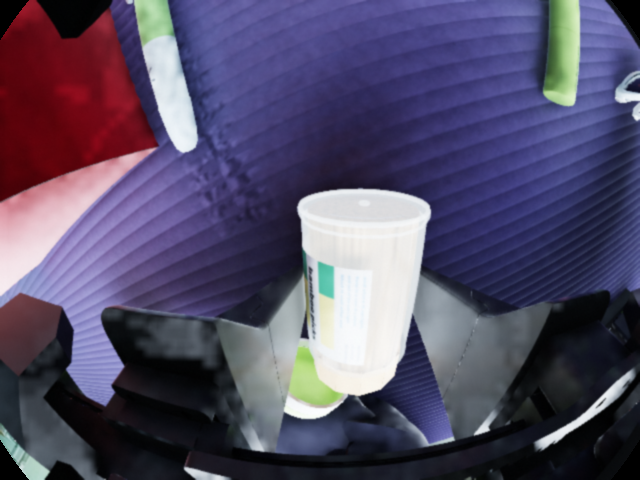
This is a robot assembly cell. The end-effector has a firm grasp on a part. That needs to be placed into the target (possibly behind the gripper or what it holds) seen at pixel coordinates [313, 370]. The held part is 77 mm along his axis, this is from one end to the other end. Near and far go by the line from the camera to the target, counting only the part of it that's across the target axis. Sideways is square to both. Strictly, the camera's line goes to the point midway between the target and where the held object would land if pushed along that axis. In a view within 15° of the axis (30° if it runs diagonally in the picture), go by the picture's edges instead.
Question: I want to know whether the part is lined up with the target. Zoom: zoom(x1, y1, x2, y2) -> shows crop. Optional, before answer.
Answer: zoom(230, 90, 620, 480)
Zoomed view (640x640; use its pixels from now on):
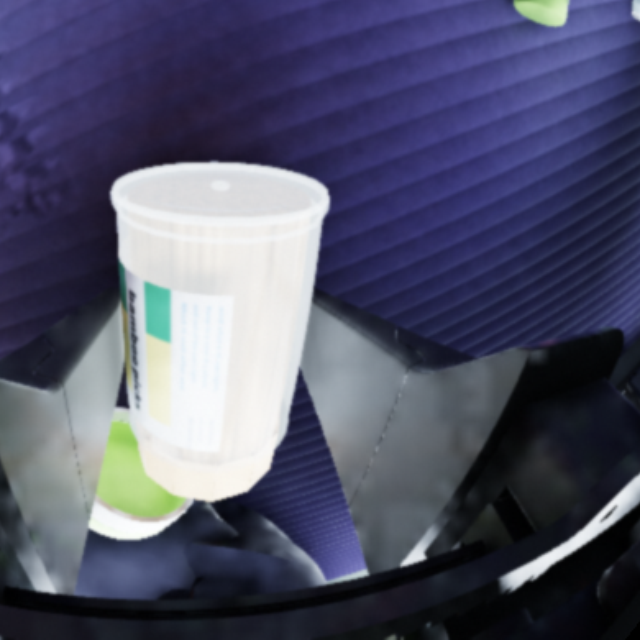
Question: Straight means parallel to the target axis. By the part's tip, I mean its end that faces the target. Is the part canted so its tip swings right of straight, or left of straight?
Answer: Right
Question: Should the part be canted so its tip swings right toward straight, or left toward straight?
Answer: Left
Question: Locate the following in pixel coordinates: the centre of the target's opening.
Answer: (136, 461)
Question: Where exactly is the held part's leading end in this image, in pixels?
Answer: (206, 446)
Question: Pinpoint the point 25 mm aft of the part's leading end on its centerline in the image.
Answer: (211, 383)
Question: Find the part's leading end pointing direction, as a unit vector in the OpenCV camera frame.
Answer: [0.03, 0.92, 0.38]
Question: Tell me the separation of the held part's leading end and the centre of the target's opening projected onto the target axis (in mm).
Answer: 20
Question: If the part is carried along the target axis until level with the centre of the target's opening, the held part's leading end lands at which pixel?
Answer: (173, 480)
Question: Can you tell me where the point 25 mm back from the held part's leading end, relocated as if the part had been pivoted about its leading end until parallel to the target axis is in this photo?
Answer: (253, 392)
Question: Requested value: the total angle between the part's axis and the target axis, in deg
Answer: 27
